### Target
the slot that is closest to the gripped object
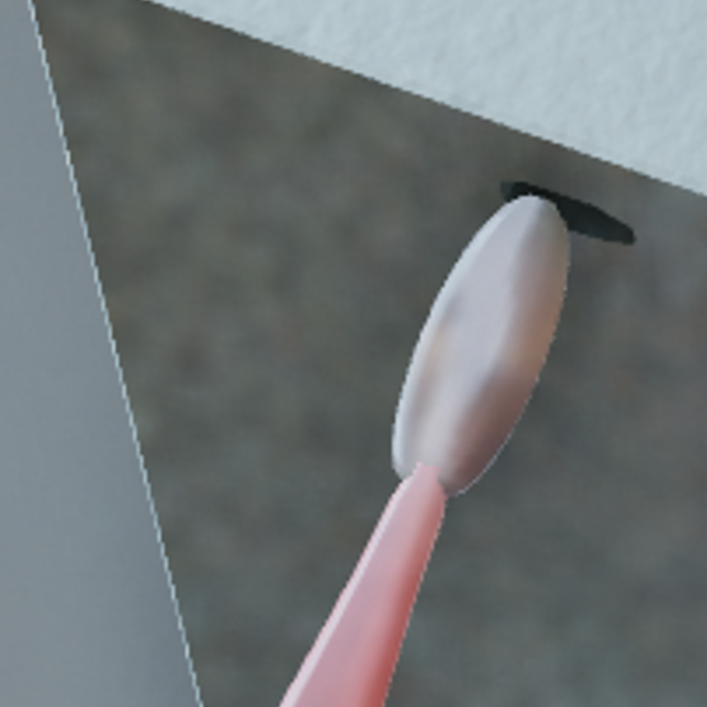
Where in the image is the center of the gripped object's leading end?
(540, 204)
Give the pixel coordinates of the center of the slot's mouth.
(567, 213)
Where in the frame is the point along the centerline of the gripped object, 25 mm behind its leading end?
(363, 638)
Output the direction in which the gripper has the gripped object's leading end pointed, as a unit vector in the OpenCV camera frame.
[0.35, -0.86, 0.38]
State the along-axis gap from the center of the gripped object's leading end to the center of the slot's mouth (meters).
0.0013 m
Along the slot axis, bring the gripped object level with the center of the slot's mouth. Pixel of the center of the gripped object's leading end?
(552, 185)
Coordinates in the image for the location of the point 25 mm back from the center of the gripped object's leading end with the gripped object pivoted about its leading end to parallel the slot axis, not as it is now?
(309, 585)
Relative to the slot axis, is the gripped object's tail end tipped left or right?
Right
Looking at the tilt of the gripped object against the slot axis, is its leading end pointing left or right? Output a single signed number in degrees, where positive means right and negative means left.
-8
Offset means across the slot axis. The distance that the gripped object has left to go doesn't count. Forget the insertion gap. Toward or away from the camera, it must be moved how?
Away from the camera
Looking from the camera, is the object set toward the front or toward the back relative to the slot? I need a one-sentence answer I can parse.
It is set toward the front.
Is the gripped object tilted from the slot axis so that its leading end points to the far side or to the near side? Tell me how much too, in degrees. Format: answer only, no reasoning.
Near side, 7°
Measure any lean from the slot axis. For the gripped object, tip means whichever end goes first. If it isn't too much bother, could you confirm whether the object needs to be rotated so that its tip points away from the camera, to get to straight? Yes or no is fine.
Yes
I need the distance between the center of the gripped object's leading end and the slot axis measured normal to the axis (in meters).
0.0021 m
